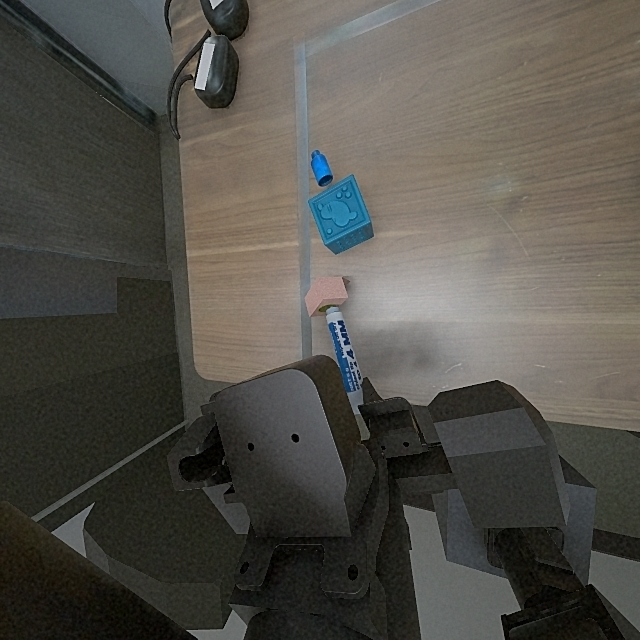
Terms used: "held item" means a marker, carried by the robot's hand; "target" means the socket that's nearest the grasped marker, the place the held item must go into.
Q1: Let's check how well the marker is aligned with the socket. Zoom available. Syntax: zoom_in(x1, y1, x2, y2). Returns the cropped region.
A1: zoom_in(270, 260, 380, 370)
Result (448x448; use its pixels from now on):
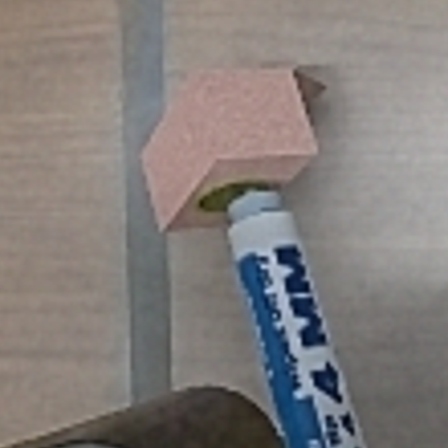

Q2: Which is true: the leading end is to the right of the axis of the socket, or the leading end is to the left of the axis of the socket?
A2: right

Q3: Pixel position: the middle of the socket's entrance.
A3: (231, 197)

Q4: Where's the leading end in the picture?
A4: (250, 189)

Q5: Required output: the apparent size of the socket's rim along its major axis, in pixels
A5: 68

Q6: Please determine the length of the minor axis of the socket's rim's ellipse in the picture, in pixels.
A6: 25

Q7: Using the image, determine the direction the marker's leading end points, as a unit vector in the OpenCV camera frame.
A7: [-0.25, -0.92, 0.31]

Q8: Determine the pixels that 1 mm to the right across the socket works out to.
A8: 3.7

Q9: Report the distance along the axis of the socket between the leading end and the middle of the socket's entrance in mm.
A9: 4.3 mm

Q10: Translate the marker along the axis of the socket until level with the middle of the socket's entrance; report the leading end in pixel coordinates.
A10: (245, 174)

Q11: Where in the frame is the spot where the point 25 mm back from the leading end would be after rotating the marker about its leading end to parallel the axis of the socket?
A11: (276, 281)
